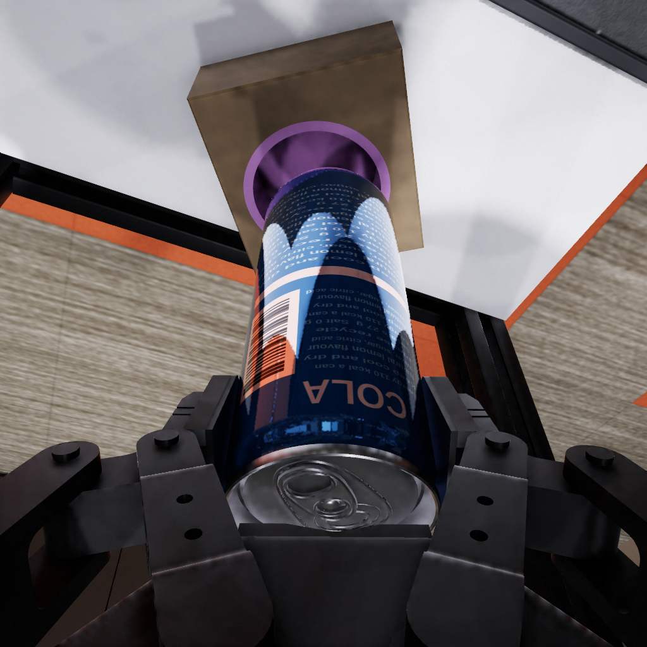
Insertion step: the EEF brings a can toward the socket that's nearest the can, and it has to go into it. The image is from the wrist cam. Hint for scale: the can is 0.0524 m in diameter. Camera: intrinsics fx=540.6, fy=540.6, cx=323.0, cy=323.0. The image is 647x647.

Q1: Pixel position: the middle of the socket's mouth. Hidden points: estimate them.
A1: [317, 192]
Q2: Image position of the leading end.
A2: [328, 217]
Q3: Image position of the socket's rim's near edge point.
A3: [315, 130]
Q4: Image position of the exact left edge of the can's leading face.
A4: [273, 218]
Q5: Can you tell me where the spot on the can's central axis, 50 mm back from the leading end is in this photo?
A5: [329, 292]
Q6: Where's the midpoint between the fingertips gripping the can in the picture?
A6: [329, 412]
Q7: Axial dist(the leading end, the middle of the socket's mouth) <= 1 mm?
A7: no
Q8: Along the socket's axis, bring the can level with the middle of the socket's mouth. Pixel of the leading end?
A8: [328, 203]
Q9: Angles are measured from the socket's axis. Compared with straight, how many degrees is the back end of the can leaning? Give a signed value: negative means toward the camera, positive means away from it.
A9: -2°
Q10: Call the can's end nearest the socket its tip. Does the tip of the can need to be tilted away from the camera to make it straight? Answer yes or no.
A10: no
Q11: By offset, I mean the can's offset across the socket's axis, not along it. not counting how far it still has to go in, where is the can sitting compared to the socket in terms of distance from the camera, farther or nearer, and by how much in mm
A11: farther, 5.2 mm
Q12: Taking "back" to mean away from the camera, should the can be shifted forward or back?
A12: forward
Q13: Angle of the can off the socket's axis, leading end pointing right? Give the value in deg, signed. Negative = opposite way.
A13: 1
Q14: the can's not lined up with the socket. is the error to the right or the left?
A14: to the right
